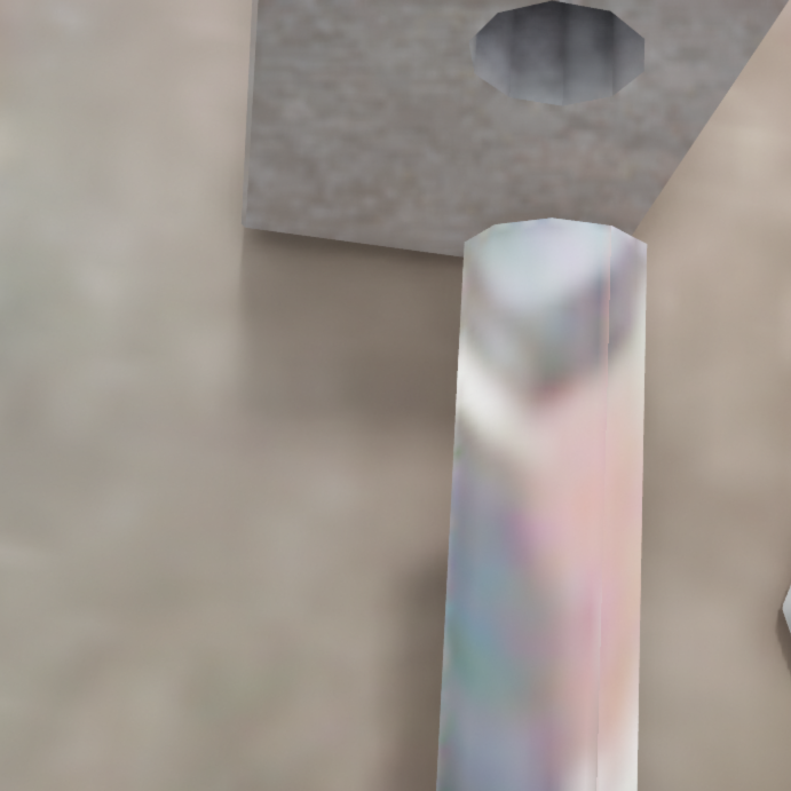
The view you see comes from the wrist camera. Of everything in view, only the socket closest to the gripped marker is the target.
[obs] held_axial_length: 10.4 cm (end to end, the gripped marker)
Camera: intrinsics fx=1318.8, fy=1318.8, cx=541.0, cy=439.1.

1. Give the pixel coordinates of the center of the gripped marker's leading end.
(556, 253)

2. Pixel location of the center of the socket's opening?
(557, 56)

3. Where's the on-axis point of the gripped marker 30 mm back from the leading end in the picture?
(542, 646)

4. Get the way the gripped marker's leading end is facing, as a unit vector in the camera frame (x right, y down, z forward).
[0.04, -0.97, 0.23]

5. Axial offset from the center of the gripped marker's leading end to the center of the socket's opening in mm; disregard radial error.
20 mm

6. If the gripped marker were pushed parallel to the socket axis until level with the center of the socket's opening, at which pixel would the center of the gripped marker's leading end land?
(563, 32)

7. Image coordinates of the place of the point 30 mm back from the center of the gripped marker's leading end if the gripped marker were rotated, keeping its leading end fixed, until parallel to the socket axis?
(543, 642)

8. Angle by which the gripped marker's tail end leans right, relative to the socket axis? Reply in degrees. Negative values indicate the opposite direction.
-0.1

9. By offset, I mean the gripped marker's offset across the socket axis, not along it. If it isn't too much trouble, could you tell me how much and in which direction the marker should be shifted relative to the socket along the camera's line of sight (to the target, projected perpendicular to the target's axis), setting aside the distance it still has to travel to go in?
3 mm away from the camera

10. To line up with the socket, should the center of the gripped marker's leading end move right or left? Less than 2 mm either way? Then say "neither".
neither

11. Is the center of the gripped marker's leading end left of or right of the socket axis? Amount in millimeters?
0 mm

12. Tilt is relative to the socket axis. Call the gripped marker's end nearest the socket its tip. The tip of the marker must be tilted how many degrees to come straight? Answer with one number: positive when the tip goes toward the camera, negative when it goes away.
-5.2°

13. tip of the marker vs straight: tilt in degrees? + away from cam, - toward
-5.2°
